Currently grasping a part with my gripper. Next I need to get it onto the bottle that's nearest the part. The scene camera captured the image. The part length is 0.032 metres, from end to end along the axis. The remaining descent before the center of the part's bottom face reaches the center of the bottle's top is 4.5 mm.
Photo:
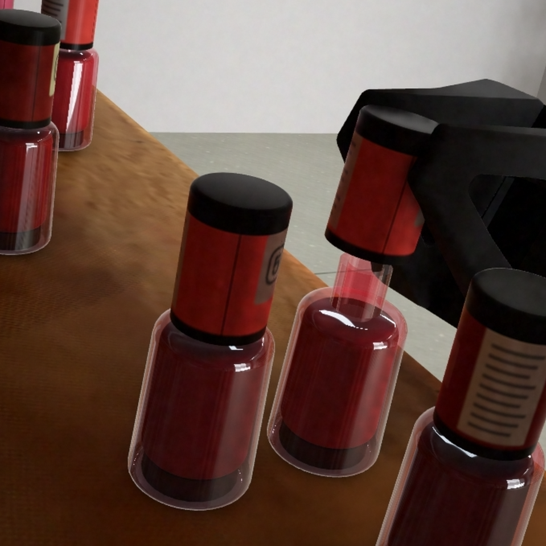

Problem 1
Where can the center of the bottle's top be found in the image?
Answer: [366, 263]

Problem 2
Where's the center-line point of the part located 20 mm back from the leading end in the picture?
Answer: [392, 167]

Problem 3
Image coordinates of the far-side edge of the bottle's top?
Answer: [368, 253]

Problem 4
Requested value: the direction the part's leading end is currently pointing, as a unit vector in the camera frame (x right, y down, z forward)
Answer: [-0.26, 0.91, 0.33]

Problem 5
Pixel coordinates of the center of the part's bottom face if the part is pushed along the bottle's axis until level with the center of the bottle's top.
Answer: [363, 262]

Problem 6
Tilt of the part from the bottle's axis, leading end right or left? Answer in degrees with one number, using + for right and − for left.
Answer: -3

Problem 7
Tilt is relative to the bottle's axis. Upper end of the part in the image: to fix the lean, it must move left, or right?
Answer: left

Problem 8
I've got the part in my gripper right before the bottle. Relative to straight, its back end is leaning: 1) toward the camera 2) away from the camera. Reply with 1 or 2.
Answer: 2

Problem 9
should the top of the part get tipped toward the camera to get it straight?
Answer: yes
